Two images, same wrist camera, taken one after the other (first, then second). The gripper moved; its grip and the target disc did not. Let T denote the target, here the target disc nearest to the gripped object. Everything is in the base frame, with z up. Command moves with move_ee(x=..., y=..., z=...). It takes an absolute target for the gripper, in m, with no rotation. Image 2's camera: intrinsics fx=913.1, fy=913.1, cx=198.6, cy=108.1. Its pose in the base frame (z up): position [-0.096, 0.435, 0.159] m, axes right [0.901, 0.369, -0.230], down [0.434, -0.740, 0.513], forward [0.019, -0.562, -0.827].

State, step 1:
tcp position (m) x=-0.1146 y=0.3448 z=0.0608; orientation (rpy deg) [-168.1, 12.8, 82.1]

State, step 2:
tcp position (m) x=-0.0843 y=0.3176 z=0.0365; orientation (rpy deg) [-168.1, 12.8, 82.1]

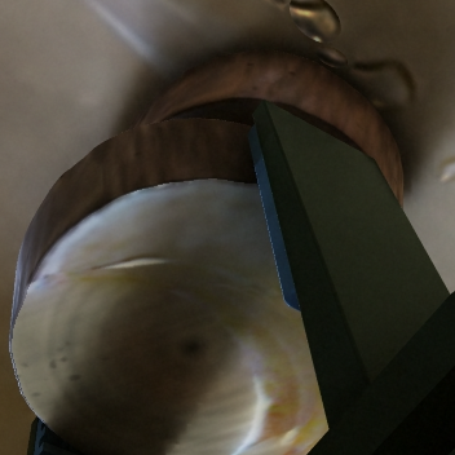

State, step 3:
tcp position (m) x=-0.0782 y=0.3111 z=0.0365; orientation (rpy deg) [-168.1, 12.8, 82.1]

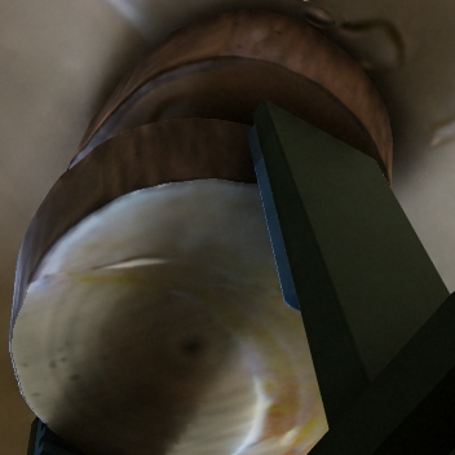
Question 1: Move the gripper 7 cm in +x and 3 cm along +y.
move_ee(x=-0.0082, y=0.3411, z=0.0365)
